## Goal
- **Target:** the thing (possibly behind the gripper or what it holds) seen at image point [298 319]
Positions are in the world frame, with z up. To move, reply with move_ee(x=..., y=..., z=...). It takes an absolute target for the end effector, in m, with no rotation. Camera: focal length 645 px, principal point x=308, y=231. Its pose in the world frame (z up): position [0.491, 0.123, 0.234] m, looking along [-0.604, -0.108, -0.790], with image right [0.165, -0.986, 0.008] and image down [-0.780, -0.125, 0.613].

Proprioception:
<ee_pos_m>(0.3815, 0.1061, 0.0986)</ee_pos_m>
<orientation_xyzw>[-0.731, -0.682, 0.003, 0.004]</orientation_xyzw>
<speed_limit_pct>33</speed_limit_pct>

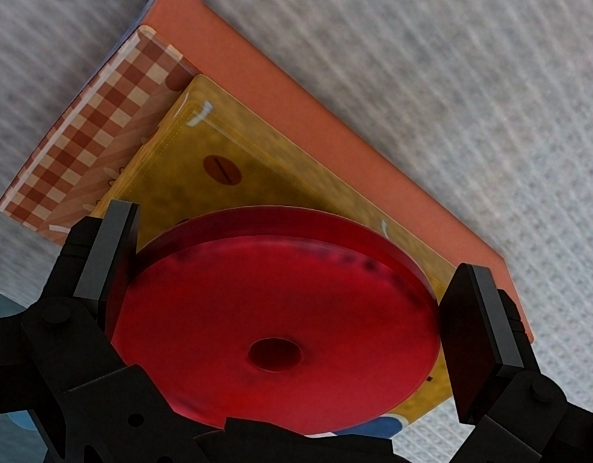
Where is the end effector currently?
(0.3815, 0.1061, 0.0986)

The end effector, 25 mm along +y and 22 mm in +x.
move_ee(x=0.4035, y=0.1311, z=0.0986)

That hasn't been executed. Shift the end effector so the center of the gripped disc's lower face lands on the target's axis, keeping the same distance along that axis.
move_ee(x=0.3577, y=0.0961, z=0.0986)
